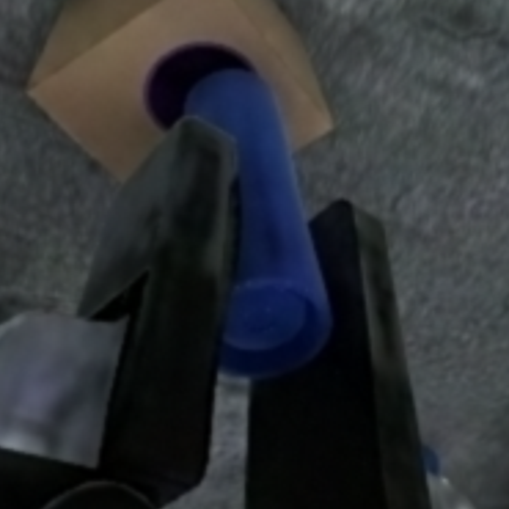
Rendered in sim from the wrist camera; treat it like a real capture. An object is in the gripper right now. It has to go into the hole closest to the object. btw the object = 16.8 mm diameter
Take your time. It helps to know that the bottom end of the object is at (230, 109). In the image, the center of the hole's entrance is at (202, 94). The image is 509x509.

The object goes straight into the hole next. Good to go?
Not yet. Shift the object 5 mm left and 2 mm closer to the camera. Then push it straight in.
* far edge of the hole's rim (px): (206, 138)
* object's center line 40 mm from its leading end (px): (257, 296)
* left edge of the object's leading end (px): (184, 113)
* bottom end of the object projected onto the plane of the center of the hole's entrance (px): (230, 101)
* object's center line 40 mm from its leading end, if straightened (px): (252, 299)
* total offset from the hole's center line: 5 mm
